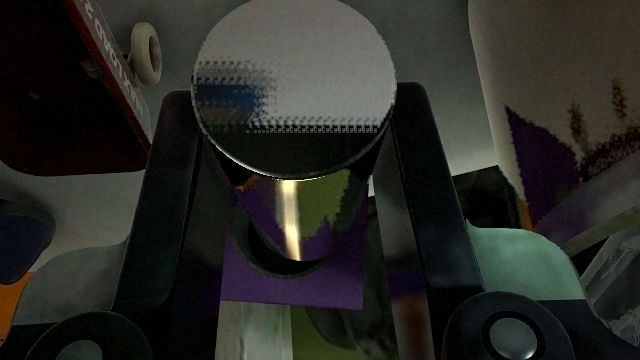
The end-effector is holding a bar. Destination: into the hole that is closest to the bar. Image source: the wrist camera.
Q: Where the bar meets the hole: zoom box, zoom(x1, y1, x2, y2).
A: zoom(150, 0, 470, 320)
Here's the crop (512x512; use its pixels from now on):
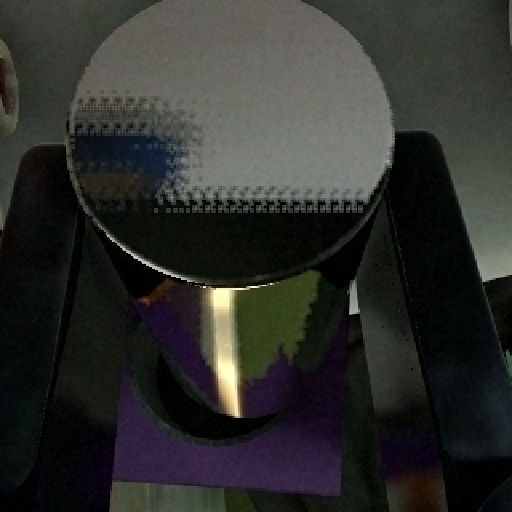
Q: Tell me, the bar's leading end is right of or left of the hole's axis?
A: Right
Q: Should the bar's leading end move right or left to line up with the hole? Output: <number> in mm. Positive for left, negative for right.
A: 6.1
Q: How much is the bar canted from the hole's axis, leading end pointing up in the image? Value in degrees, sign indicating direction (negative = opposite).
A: -5
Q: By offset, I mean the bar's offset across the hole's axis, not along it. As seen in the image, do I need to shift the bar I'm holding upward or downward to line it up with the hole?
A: downward
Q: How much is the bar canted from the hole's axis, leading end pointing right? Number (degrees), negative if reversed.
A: 0
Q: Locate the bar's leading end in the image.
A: (246, 334)
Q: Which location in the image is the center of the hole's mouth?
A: (217, 354)
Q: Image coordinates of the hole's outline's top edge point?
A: (218, 271)
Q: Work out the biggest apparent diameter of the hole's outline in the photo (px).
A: 169 px
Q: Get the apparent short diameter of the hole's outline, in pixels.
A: 166 px
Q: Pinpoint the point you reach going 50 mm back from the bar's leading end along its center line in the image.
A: (239, 237)
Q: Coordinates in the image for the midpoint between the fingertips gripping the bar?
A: (236, 204)
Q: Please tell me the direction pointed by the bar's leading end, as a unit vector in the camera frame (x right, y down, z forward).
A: [-0.01, 0.27, 0.96]
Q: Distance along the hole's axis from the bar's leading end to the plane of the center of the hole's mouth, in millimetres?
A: Can't tell exactly from nearly end-on: probably 15 to 33 mm. A side view would help.
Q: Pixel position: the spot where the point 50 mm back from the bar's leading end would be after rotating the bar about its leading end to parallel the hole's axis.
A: (237, 272)
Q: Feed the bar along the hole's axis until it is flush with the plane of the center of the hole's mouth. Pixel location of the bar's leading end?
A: (249, 349)
